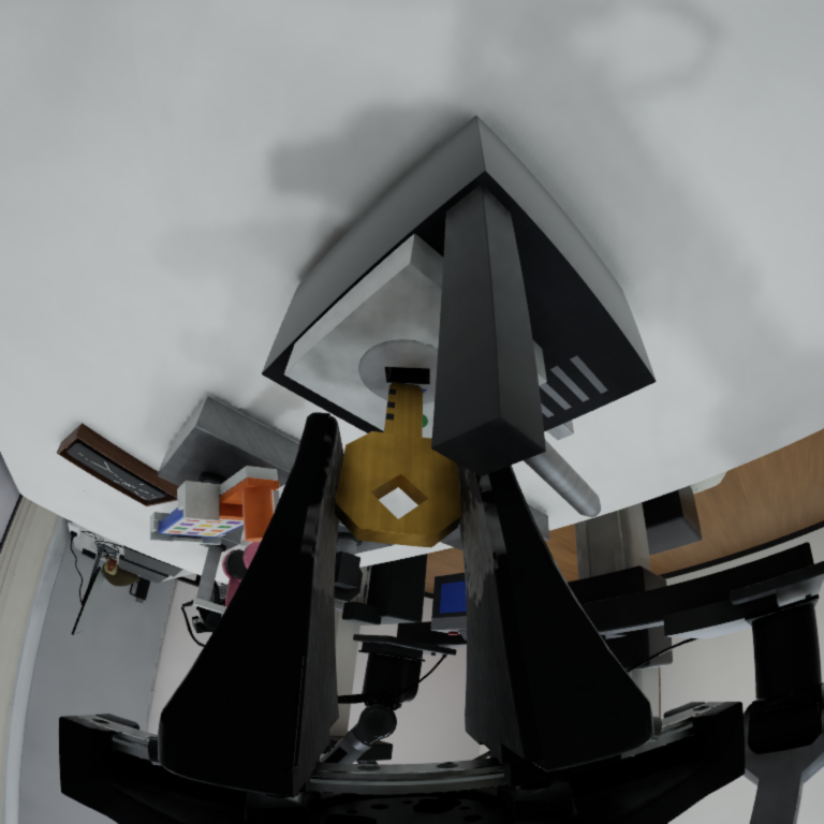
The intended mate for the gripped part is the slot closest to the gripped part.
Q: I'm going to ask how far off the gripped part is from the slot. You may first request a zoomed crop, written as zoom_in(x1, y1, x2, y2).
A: zoom_in(300, 330, 490, 520)
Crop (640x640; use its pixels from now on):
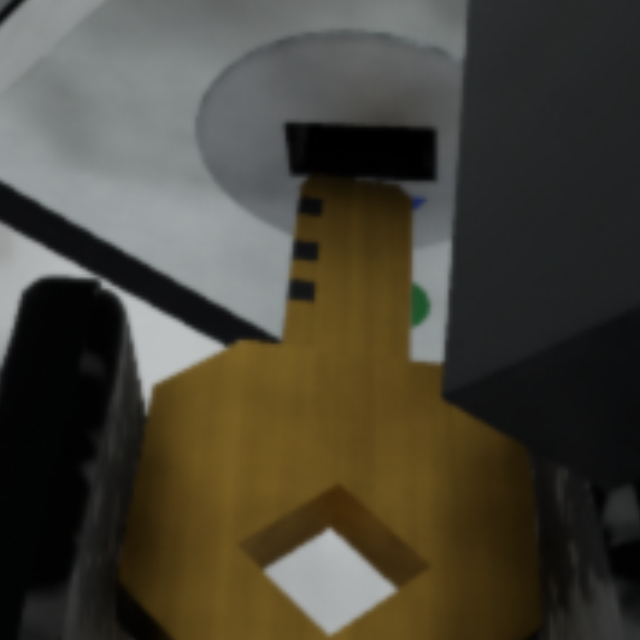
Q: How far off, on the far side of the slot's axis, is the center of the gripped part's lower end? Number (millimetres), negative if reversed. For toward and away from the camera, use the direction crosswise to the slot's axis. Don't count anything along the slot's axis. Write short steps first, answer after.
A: Leading end at (355, 186), slot at (361, 152)
Gap along the axis ≈ 1.8 mm
Pushed straight in, it lands at (357, 171)
Its miss has a component of 19.8 px further from the camera
Scale that way ≈ 7.12 px/mm
Offset = 19.8 / 7.12 = 2.8 mm
=> 2.8
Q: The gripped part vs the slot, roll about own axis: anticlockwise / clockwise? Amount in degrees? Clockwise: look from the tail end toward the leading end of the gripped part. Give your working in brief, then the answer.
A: Across its leading end, its midline runs from (305, 180) to (404, 193)
Matched to the slot, that would run from (305, 186) to (405, 186)
So it's rolled about 9° clockwise
=> 9° clockwise
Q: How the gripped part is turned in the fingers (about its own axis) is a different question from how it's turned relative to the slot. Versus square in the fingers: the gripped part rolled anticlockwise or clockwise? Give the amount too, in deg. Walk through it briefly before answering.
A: Across its leading end, its midline runs from (305, 180) to (404, 193)
Square in the fingers, that would run from (305, 184) to (405, 189)
So it's rolled about 6° clockwise
=> 6° clockwise
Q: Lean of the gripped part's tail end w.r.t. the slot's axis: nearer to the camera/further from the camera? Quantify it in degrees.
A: 15° nearer
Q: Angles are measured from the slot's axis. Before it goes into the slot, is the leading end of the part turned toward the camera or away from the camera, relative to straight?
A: away
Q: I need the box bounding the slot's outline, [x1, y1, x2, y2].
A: [291, 127, 429, 177]
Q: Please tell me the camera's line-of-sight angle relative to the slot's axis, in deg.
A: 50
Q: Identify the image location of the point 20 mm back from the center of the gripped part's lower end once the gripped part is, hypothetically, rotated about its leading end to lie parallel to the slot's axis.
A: (332, 376)
